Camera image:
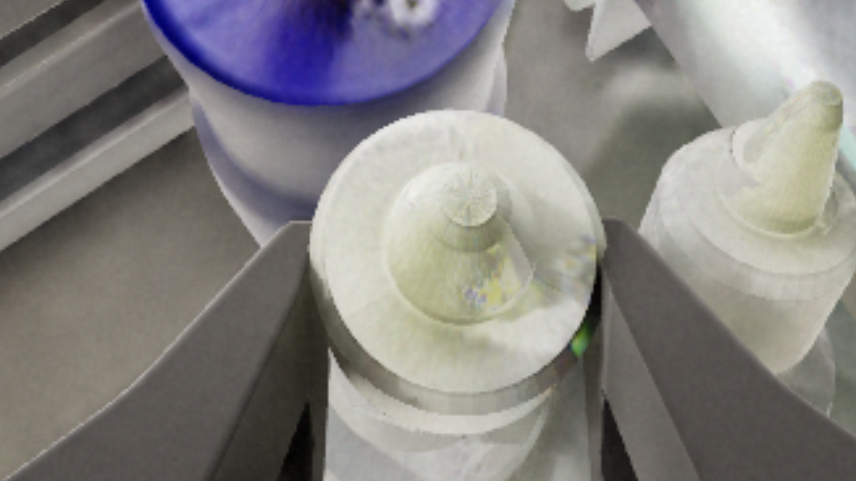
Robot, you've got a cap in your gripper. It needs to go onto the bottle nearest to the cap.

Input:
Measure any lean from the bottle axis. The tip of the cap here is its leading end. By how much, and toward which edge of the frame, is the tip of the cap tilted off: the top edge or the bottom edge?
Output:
3° toward the bottom edge
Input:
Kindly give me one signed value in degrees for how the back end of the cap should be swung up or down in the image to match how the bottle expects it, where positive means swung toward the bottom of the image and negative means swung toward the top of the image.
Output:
+3°
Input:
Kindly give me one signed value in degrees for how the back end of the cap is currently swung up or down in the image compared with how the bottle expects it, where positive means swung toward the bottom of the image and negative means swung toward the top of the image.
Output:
-3°
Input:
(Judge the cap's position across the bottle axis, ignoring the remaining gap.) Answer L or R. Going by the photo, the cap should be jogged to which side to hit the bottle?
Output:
L
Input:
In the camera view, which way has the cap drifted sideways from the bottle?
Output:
To the right
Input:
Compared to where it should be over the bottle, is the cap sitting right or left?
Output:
right
